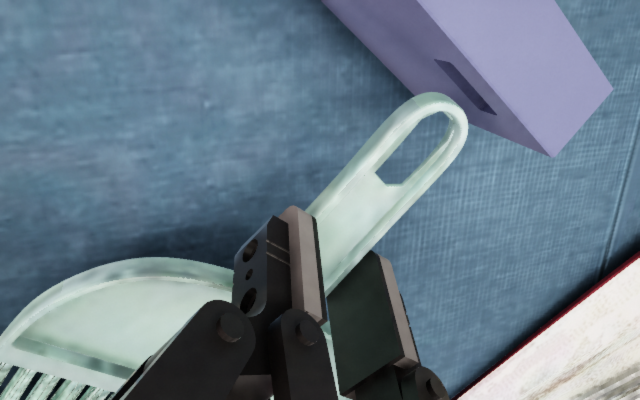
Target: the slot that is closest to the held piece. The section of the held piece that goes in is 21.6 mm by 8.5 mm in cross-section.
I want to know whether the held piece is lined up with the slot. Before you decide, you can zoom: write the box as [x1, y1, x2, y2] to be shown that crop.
[280, 10, 590, 320]
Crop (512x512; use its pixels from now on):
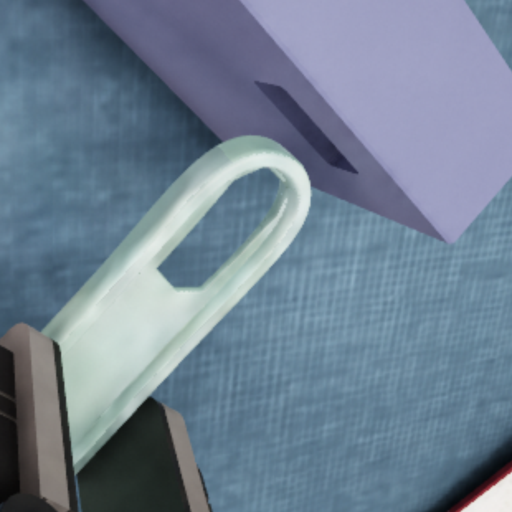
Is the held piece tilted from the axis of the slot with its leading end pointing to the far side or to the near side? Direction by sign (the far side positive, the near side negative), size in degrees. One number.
-13
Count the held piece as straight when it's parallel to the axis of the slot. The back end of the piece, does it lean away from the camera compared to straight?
Yes
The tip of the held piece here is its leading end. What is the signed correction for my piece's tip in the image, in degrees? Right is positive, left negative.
-2°
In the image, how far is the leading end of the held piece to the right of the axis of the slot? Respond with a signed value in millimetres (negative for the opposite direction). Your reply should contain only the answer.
0.2
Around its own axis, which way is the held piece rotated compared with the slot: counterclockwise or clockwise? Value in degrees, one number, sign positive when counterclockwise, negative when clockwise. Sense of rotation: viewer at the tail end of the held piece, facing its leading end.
0
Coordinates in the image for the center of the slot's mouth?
(307, 128)
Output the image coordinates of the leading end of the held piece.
(289, 152)
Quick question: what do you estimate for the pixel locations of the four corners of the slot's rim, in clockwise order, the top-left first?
(250, 79), (283, 87), (362, 176), (328, 164)
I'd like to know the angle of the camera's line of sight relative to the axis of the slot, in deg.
76
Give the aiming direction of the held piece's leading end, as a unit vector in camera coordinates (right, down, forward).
[0.62, -0.72, -0.31]
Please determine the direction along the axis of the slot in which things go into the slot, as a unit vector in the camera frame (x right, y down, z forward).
[0.63, -0.77, -0.09]
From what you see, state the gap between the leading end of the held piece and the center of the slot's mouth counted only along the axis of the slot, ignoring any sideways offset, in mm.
4.6
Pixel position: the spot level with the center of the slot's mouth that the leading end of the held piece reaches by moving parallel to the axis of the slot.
(307, 129)
